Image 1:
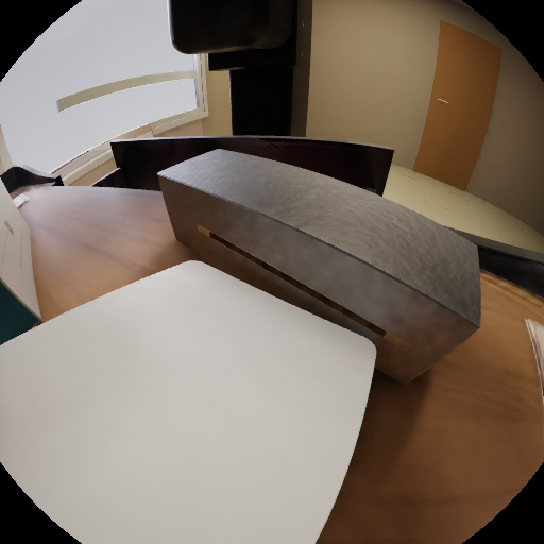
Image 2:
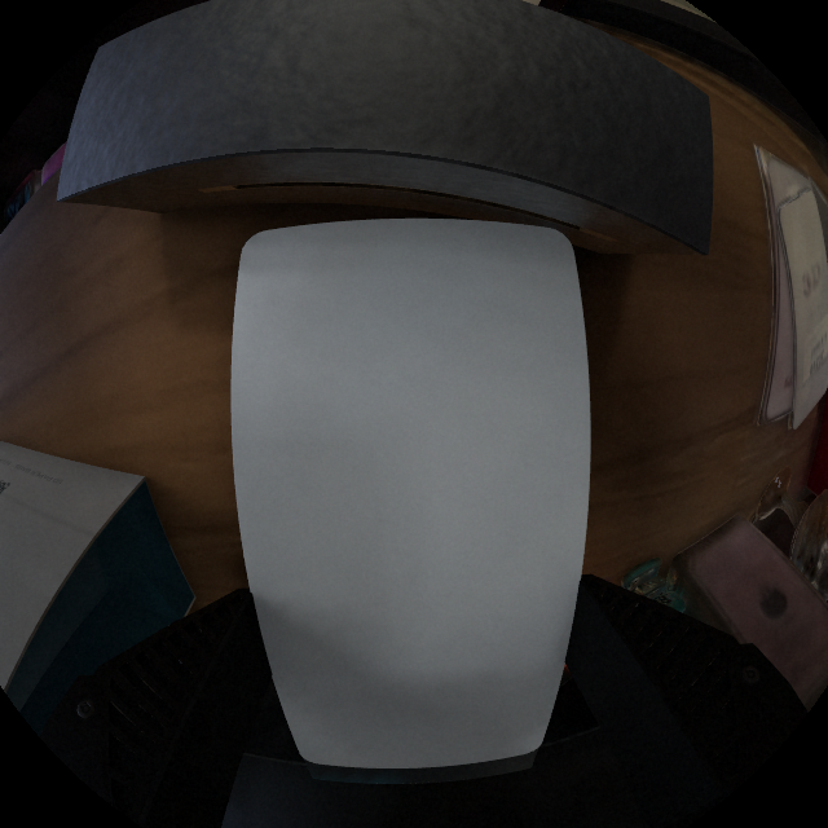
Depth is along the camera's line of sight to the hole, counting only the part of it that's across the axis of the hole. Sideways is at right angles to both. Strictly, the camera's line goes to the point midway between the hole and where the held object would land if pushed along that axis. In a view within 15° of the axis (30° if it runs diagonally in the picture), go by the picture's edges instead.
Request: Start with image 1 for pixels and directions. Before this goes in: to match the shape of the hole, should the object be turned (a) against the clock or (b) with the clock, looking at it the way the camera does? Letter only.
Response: b
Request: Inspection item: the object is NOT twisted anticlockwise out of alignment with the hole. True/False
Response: False
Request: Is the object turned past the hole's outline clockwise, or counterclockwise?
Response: counterclockwise
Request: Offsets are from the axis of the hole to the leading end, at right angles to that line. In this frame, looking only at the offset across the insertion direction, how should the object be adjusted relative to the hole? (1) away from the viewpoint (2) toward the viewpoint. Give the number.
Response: 2
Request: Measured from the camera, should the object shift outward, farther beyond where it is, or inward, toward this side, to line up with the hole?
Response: Inward
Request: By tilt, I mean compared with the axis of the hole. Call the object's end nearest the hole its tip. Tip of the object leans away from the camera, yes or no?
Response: Yes
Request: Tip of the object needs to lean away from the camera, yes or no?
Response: No
